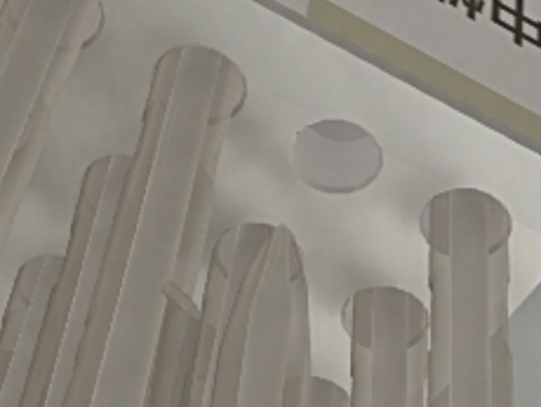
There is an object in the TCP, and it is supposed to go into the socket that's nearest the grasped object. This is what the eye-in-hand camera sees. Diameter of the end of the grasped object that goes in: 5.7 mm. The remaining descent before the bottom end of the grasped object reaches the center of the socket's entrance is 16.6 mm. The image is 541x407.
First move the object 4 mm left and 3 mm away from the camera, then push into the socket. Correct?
Not yet. That move goes the wrong way. Shift the object 4 mm right and 3 mm away from the camera. Then slide it straight in.
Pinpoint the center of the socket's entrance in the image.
(335, 156)
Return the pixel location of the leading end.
(282, 224)
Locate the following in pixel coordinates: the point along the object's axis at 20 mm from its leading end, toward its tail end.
(265, 357)
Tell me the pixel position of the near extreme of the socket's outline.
(341, 122)
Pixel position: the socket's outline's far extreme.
(329, 190)
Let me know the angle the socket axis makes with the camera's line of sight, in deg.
38°
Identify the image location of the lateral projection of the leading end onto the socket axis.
(321, 254)
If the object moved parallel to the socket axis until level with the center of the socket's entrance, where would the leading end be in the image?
(298, 127)
